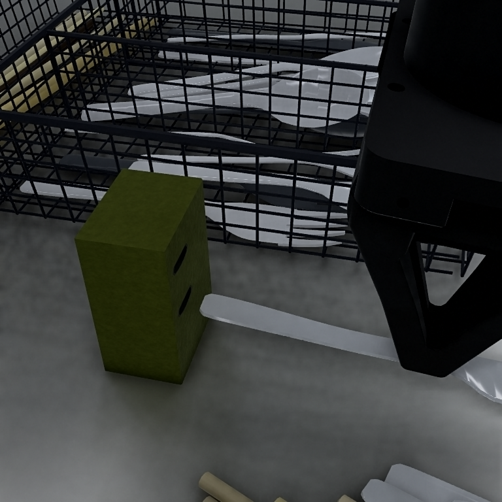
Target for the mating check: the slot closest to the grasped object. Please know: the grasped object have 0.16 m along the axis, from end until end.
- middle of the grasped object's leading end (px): (202, 303)
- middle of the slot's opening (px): (185, 301)
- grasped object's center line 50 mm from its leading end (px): (346, 338)
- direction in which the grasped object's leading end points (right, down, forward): [-0.96, -0.23, 0.14]
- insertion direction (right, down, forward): [-0.97, -0.14, 0.20]
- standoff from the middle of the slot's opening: 0.006 m
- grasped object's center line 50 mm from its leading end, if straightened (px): (348, 326)
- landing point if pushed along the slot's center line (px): (185, 300)

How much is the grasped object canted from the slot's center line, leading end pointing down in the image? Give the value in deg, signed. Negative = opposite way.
-5

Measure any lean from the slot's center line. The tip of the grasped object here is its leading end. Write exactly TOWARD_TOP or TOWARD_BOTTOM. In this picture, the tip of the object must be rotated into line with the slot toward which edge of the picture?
TOWARD_BOTTOM

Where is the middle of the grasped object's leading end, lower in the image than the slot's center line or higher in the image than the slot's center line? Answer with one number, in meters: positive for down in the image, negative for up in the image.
0.000

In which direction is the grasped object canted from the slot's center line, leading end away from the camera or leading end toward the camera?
toward

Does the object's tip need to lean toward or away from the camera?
It needs to lean away from the camera.
